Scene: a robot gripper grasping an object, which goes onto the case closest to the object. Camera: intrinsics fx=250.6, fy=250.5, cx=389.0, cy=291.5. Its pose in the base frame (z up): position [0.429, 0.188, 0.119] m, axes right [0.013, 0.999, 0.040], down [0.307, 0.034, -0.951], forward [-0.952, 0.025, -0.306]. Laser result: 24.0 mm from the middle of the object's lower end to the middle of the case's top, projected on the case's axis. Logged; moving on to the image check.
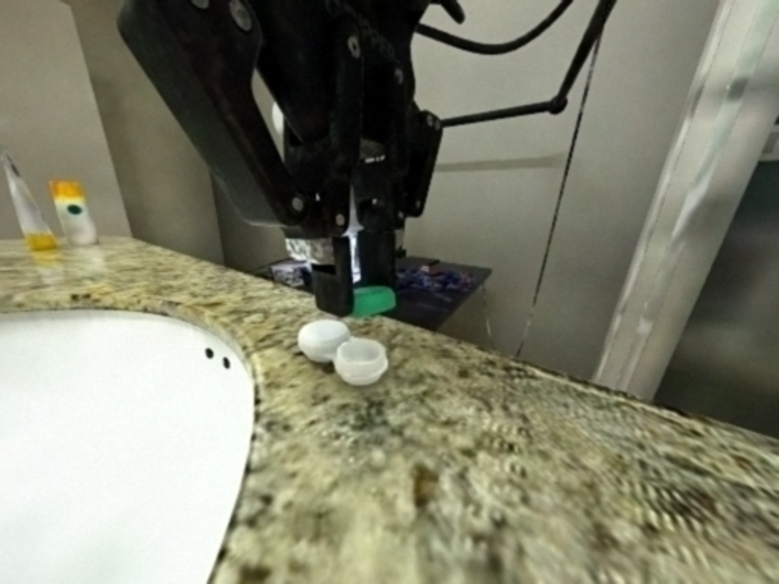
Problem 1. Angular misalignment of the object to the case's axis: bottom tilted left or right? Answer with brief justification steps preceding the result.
Bottom at (366, 308)
10 mm back along its center line: (363, 290)
If it were straight, that would be at (366, 291)
The difference has a component of 3.2 px left
At about 1.91 px/mm, that's 3.2 / 1.91 = 1.7 mm
Its back end leans asin(1.7 / 10) = 10° that way, so its bottom points right
Answer: right

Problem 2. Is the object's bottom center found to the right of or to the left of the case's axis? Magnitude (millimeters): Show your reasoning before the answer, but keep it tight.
Bottom at (366, 308), case at (361, 349)
Gap along the axis ≈ 24.0 mm
Pushed straight on, it lands at (366, 348)
Its miss has a component of 4.5 px right
Scale that way ≈ 1.79 px/mm
Offset = 4.5 / 1.79 = 2.5 mm
Answer: right, 2.5 mm

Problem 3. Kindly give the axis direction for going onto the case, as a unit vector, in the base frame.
[0.00, 0.00, -1.00]

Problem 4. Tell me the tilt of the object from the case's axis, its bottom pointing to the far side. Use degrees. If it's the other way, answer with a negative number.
-10

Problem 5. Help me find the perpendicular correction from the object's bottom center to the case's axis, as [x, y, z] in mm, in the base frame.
[1.9, -2.4, 0.0]
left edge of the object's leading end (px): (336, 313)
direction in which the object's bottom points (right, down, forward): [0.14, 0.98, 0.15]
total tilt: 14 degrees
